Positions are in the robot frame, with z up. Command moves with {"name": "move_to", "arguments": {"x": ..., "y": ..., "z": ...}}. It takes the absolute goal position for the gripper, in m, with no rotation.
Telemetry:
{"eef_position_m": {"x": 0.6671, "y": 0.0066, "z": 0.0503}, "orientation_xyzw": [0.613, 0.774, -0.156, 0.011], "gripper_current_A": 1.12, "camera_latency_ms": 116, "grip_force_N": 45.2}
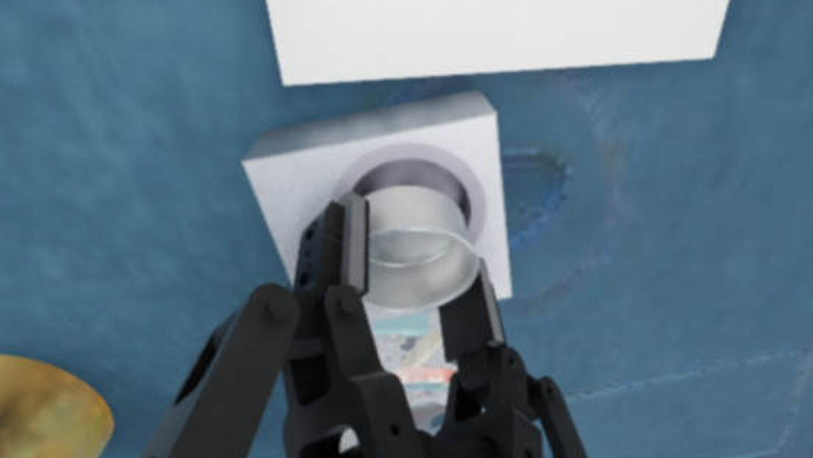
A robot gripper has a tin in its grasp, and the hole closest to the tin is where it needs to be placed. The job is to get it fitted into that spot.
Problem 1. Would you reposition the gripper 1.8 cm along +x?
{"name": "move_to", "arguments": {"x": 0.6851, "y": 0.0066, "z": 0.0503}}
